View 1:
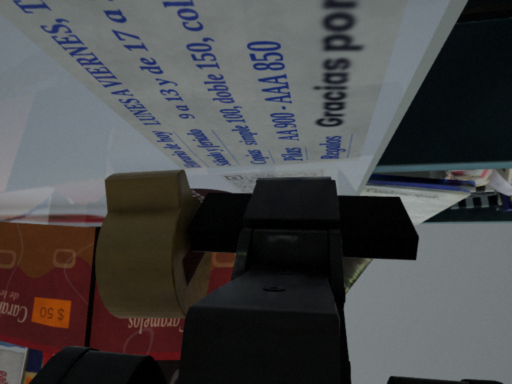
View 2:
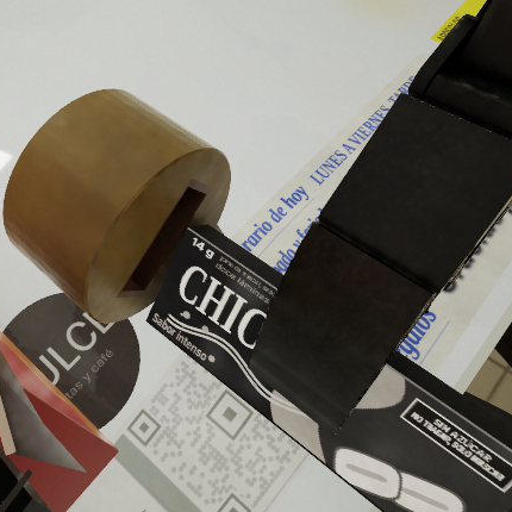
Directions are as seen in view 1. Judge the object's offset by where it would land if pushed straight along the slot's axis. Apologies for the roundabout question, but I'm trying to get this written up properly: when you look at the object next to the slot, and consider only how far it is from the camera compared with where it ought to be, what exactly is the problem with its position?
It's too far from the camera

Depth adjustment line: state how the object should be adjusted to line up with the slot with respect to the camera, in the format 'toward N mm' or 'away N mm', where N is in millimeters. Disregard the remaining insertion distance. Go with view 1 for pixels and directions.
toward 1.3 mm

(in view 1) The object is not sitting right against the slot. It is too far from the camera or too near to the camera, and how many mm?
Too far from the camera, by 1.3 mm.

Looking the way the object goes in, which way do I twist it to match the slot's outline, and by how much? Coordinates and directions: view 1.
Clockwise, 11°

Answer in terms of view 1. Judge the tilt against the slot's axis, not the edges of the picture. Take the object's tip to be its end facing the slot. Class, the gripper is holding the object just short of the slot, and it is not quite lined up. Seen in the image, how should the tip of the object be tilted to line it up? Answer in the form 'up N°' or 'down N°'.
down 3°

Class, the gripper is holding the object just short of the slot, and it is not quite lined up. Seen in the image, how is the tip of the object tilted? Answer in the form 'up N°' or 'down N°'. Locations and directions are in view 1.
up 3°

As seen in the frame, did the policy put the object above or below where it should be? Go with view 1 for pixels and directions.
Above

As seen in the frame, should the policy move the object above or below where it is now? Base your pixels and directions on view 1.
Below

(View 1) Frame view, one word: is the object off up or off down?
up

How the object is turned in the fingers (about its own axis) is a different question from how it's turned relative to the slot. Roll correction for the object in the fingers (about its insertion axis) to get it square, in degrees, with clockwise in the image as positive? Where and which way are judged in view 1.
9°
